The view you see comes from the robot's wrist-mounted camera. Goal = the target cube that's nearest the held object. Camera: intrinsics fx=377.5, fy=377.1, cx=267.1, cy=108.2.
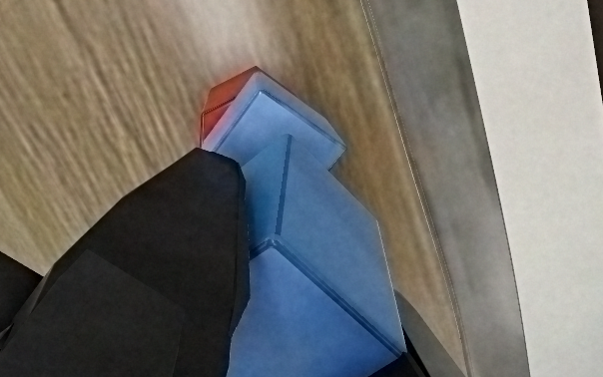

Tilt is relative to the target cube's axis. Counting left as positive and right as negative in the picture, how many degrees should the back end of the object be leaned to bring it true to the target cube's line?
-12°

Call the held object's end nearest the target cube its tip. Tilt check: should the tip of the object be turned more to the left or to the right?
left

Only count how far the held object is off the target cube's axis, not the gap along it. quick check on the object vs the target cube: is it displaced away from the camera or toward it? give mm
away from the camera, 5.8 mm

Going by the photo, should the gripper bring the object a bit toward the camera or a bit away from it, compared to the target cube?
A bit toward the camera, 5.8 mm.

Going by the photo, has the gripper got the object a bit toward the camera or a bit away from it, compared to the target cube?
A bit away from the camera, 5.8 mm.

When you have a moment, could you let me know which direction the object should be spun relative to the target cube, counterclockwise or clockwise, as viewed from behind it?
Counterclockwise

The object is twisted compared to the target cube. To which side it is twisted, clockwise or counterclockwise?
Clockwise

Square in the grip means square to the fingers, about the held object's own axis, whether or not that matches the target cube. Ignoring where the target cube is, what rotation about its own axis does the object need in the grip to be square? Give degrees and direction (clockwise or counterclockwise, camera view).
8° counterclockwise

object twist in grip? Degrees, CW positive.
+8°

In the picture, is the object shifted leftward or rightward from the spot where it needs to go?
It's shifted rightward.

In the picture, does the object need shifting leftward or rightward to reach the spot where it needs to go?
It needs shifting leftward.

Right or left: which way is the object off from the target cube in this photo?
It's off to the right.

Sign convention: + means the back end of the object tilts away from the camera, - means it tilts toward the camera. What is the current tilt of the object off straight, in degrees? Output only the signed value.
+7

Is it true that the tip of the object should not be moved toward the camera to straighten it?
Yes

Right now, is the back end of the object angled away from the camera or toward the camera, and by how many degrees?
Away from the camera, 7 degrees
